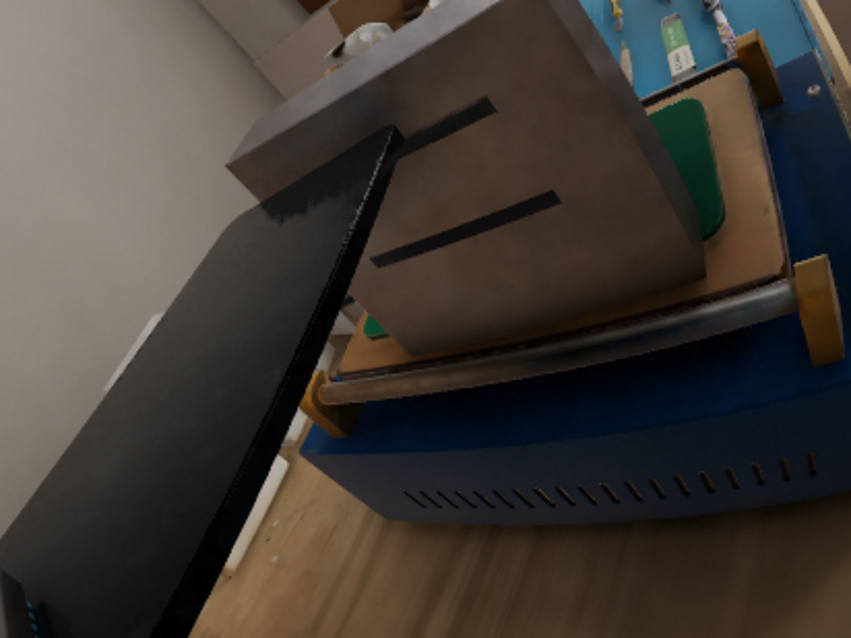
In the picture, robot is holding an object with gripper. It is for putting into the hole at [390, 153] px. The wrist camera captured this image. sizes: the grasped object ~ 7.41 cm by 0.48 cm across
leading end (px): [311, 179]
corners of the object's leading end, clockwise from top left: [235, 217], [391, 121], [401, 133], [244, 227]
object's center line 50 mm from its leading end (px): [253, 278]
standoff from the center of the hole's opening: 8 mm
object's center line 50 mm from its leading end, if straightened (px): [243, 297]
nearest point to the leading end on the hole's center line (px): [383, 170]
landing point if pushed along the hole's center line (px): [320, 163]
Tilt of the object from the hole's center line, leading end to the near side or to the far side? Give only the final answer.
far side
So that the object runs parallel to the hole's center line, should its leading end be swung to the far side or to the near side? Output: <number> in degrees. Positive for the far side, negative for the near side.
-11
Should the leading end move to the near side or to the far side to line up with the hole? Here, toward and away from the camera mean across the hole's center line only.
near side
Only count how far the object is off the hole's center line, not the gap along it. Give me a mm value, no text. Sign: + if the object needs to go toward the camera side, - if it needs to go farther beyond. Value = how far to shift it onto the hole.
17
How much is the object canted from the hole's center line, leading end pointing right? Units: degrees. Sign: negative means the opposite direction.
0
